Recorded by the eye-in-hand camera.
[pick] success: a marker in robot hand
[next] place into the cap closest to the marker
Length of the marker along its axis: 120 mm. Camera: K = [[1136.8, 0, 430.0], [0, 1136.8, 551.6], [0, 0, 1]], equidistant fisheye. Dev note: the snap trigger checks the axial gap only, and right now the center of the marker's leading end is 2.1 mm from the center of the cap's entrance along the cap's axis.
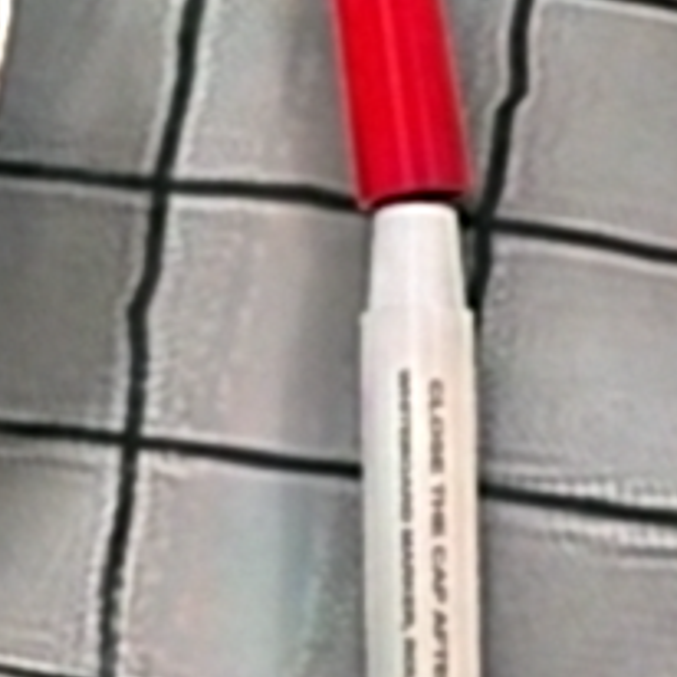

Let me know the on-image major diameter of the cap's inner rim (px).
99 px
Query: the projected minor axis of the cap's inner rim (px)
14 px
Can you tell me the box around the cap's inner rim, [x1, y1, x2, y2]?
[367, 189, 465, 208]
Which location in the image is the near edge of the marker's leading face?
[414, 202]
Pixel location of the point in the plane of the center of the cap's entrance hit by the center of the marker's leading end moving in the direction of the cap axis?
[413, 197]
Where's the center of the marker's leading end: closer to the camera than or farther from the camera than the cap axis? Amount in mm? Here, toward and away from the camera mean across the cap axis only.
Can't tell exactly from this view: somewhere between 6 mm closer and 8 mm farther. I'd look again from closer, or from another side.
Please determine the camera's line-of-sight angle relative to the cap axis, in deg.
82°
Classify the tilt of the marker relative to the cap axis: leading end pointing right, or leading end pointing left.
right
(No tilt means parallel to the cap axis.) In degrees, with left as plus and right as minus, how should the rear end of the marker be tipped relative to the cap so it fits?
-7°
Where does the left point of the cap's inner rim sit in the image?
[367, 206]
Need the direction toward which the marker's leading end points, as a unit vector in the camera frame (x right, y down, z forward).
[-0.02, -1.00, -0.04]
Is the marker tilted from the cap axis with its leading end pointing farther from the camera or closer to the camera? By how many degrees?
farther, 7°
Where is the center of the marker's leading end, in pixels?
[415, 212]
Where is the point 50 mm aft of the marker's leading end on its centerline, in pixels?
[421, 584]
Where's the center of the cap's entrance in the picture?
[416, 199]
